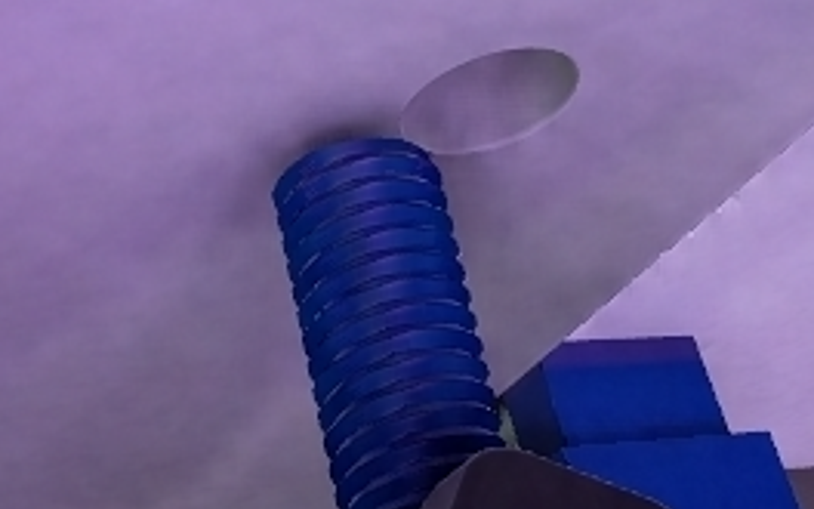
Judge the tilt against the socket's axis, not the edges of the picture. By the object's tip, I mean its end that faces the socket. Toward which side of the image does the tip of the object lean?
Right

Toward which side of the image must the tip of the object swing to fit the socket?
Left

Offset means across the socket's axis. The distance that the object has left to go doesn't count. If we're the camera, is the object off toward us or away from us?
toward us

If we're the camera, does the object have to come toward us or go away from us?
away from us

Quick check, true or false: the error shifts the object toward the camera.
True

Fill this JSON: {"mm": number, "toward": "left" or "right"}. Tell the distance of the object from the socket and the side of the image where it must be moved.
{"mm": 7.4, "toward": "right"}

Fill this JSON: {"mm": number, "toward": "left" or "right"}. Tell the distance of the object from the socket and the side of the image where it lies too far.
{"mm": 7.4, "toward": "left"}

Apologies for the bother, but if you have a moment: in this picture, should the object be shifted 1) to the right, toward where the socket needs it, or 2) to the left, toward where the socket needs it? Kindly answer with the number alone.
1
